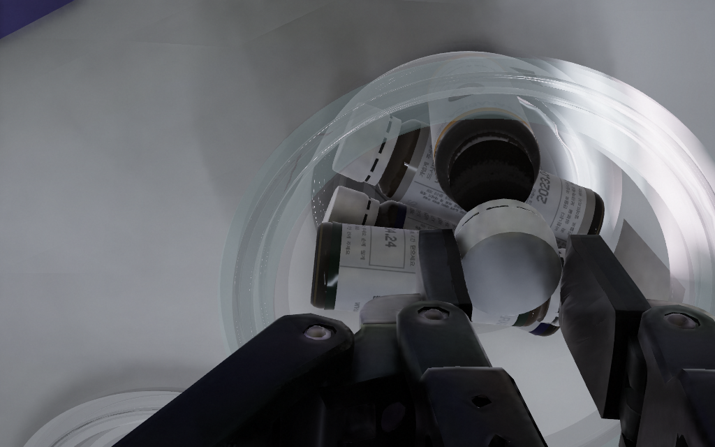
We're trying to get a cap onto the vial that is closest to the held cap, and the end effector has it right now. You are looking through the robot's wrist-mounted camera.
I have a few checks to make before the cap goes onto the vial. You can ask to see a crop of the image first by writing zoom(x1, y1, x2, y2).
zoom(370, 70, 650, 350)
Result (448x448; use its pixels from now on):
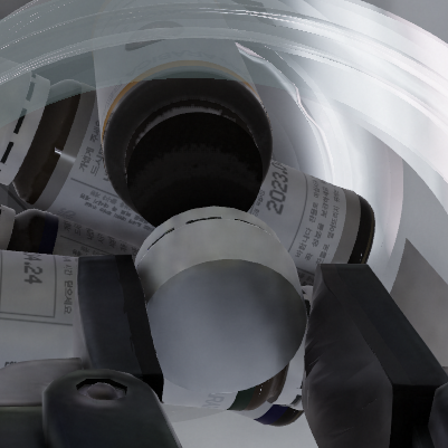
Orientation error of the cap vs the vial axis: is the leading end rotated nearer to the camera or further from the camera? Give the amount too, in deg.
6.8° nearer
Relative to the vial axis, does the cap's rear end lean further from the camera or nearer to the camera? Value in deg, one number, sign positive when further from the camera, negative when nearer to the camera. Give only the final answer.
6.8
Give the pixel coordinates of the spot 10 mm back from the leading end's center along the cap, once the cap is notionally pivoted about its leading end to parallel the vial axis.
(217, 306)
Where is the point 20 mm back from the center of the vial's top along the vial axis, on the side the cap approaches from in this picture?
(210, 238)
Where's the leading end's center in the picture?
(209, 271)
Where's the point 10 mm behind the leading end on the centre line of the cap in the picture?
(219, 313)
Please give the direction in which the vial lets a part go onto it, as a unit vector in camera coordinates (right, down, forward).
[0.05, -0.42, 0.90]
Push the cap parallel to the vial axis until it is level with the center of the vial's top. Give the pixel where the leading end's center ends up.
(205, 255)
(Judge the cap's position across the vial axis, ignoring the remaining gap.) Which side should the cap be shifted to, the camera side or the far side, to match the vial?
The camera side, 12.0 mm.
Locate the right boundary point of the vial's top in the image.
(262, 158)
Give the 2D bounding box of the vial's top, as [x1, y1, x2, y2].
[127, 112, 262, 236]
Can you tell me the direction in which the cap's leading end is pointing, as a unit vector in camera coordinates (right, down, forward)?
[0.02, -0.52, 0.85]
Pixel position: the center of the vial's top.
(194, 176)
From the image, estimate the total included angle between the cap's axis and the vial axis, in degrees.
6.8
